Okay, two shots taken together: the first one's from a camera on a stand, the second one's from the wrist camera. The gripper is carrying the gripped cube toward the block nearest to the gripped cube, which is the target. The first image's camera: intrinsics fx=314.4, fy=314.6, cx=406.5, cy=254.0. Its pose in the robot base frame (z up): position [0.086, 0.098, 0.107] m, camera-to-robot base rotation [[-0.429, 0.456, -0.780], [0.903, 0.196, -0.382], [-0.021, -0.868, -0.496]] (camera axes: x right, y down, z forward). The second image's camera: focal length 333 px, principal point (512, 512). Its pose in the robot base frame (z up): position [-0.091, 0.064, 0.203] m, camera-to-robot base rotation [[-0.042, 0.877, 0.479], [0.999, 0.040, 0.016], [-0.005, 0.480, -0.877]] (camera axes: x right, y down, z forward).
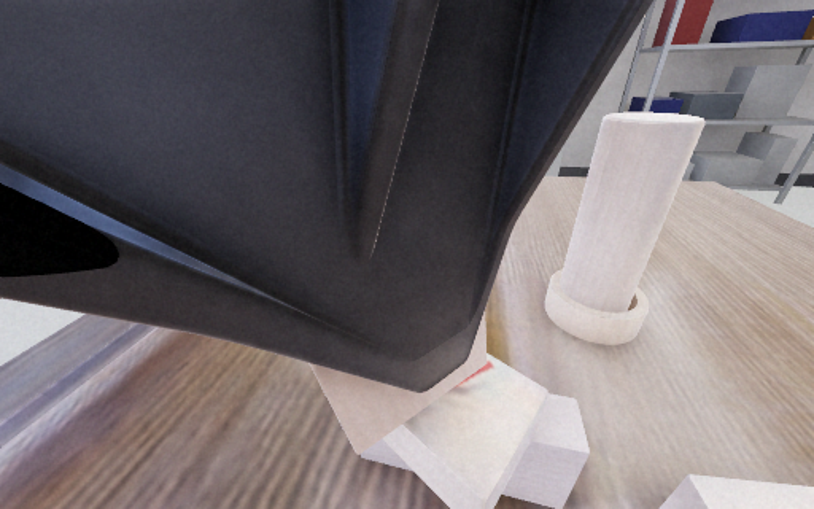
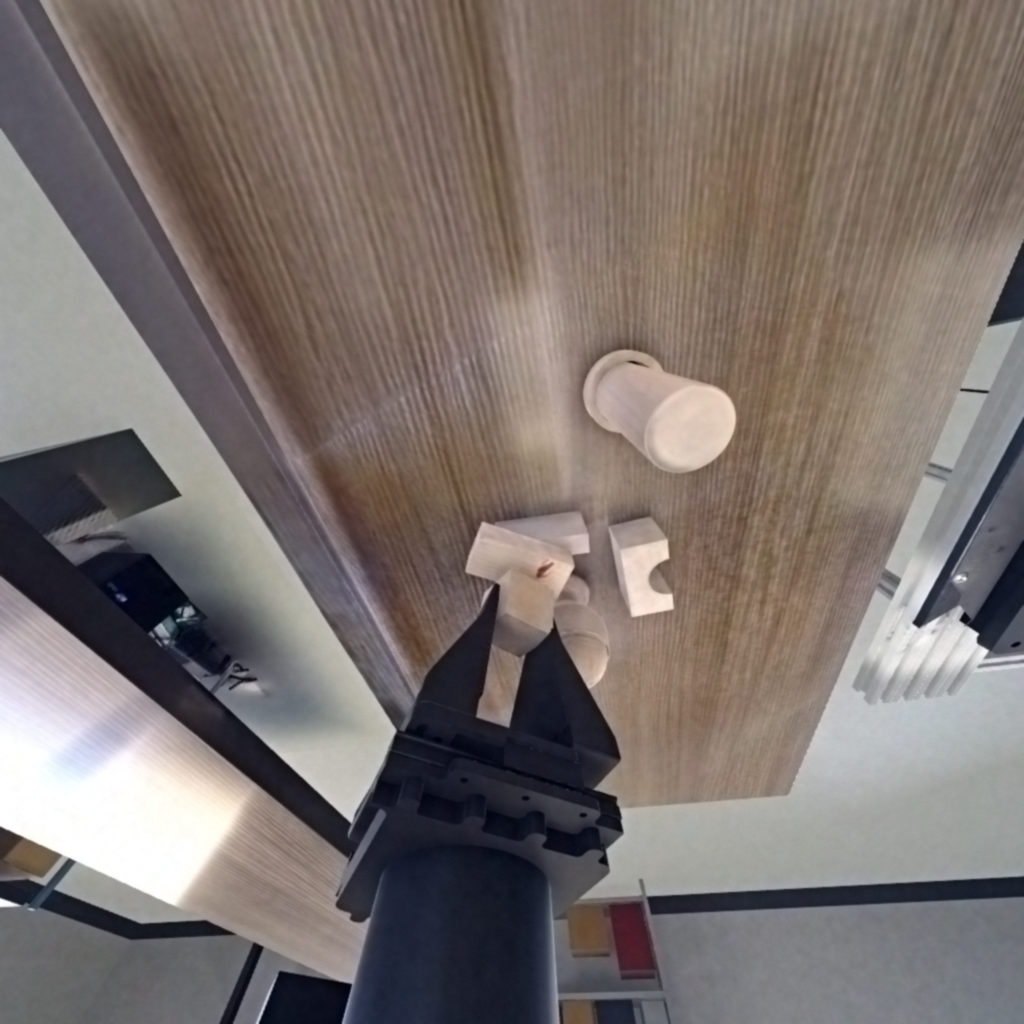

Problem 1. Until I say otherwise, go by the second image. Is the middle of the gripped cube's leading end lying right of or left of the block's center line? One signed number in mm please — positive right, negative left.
-2
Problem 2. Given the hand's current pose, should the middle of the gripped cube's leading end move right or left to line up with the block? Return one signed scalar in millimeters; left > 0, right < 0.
-2
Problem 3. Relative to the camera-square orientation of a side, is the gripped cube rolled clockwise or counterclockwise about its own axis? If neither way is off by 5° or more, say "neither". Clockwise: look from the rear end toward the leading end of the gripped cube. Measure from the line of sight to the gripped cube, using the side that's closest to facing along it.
Clockwise
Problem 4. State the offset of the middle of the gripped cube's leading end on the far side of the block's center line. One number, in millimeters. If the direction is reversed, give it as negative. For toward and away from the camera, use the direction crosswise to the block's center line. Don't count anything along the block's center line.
9
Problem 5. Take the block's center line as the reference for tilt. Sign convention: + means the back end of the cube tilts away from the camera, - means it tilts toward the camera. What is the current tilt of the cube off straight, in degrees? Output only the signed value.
+6.2
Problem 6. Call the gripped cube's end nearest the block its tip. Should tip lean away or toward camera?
away
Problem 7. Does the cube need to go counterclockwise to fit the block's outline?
Yes
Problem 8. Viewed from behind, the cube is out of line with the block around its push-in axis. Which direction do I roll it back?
Counterclockwise
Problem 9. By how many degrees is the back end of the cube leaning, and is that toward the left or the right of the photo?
7.1°, toward the left.
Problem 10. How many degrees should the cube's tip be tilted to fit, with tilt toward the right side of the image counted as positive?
-7.1°
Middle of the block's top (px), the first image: (410, 355)
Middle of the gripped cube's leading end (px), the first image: (388, 357)
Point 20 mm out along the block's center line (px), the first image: (409, 291)
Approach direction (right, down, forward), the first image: [0.02, 0.87, 0.50]
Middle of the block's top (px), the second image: (520, 569)
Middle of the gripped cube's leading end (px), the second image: (518, 591)
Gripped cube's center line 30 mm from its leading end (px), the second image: (511, 635)
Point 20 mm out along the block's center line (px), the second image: (521, 592)
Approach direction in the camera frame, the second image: [0.01, -0.48, 0.88]
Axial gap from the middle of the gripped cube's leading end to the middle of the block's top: 9 mm
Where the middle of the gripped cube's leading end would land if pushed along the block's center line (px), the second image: (518, 581)
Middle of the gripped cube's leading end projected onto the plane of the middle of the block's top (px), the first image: (390, 383)
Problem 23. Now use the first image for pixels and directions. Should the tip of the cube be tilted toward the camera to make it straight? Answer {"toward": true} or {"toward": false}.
{"toward": true}
